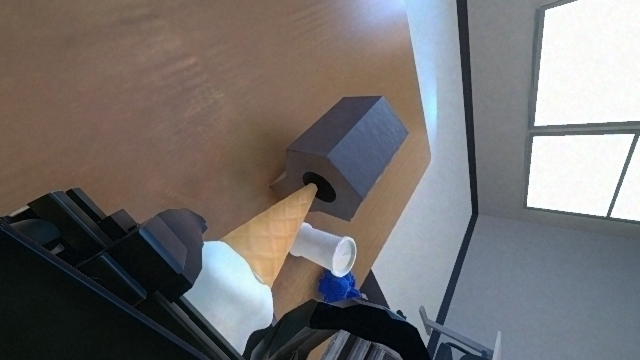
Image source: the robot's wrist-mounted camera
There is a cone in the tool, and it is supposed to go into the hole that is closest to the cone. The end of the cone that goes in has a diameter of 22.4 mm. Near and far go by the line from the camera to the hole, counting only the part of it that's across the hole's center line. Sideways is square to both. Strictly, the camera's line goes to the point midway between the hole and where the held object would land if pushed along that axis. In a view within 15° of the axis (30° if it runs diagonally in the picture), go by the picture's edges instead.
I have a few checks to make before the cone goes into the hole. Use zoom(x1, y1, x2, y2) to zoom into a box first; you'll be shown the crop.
zoom(210, 110, 400, 300)
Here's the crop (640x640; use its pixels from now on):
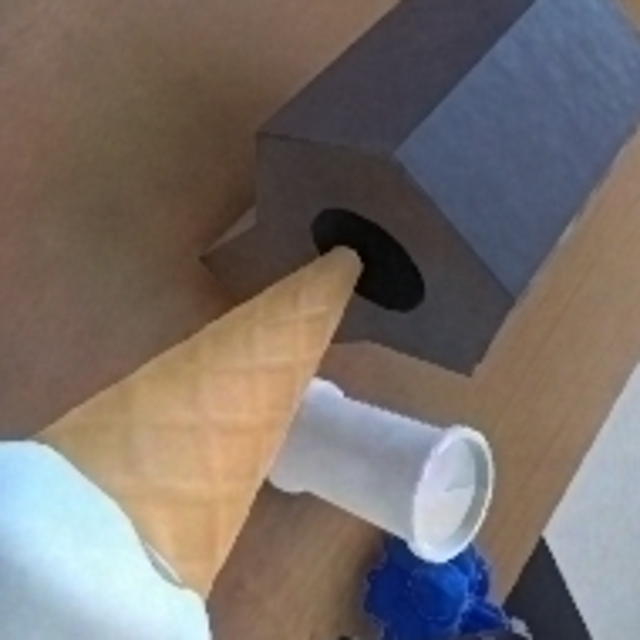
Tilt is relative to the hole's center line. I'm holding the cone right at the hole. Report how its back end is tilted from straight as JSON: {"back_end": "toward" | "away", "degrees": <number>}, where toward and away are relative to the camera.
{"back_end": "toward", "degrees": 5}
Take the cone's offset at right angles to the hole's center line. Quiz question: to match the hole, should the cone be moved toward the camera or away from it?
Away from it
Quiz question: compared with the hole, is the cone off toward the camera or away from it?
Toward it
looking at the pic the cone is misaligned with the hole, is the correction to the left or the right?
to the right
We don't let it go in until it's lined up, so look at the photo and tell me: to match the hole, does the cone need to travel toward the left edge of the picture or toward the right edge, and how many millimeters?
Toward the right edge, 2 mm
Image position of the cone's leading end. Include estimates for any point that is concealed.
(352, 255)
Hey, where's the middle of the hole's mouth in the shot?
(366, 261)
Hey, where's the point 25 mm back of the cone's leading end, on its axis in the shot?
(253, 366)
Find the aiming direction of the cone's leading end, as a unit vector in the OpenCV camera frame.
[0.54, -0.61, 0.58]
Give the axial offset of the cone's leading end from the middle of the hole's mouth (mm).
4
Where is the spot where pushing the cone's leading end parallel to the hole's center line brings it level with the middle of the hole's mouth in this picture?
(366, 239)
